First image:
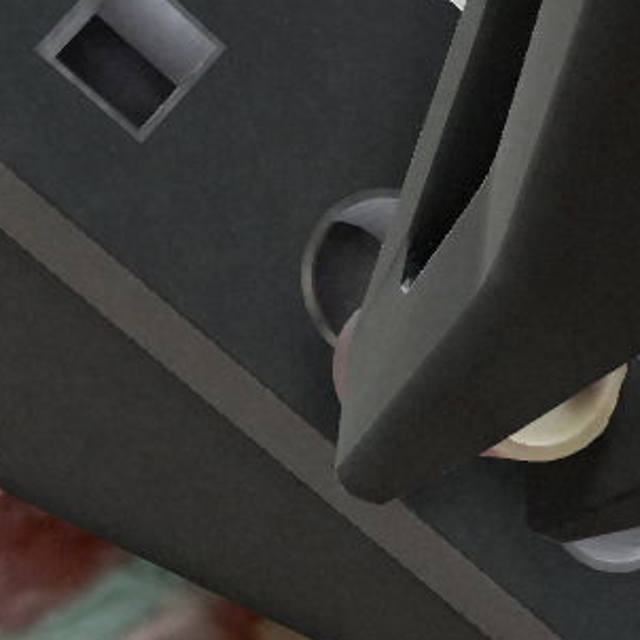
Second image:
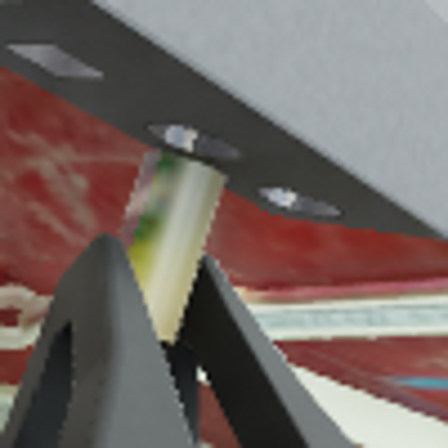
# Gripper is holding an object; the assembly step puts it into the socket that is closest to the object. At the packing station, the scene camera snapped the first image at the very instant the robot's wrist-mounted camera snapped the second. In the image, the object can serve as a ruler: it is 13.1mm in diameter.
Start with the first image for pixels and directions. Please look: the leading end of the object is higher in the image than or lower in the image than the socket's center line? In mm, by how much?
lower, 7.8 mm

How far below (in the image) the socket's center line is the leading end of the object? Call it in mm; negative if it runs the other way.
7.8

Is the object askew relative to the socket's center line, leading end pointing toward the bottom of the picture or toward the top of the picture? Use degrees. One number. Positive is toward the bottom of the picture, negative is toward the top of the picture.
-1

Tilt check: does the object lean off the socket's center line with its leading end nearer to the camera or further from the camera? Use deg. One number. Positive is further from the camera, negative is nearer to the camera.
0
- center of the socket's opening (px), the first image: [389, 278]
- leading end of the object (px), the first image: [406, 368]
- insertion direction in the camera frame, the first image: [-0.36, 0.05, 0.93]
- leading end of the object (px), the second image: [185, 165]
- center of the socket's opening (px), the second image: [193, 141]
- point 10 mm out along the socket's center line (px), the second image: [173, 205]
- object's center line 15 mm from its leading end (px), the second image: [156, 256]
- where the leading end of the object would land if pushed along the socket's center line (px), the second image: [189, 152]
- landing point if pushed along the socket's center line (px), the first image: [397, 369]
